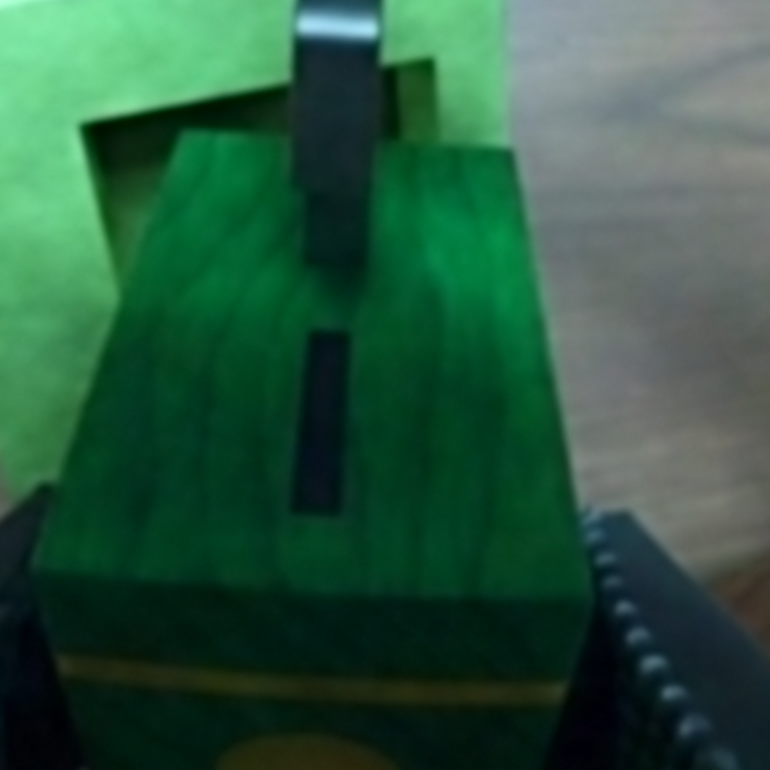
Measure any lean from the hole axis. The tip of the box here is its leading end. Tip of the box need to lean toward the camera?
Yes
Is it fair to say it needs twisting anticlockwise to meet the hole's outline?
Yes
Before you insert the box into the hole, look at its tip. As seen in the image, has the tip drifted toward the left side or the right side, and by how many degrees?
The right side, 15 degrees
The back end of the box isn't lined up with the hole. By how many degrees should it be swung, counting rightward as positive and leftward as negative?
+15°
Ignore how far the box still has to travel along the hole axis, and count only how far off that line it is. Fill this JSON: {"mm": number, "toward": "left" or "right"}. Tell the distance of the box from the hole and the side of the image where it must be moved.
{"mm": 4.6, "toward": "left"}
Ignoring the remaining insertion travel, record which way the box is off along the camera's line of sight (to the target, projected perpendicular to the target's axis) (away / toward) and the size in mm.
Away, 1.9 mm
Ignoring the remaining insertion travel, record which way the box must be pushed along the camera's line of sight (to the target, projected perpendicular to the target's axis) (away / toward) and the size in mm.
Toward, 1.9 mm
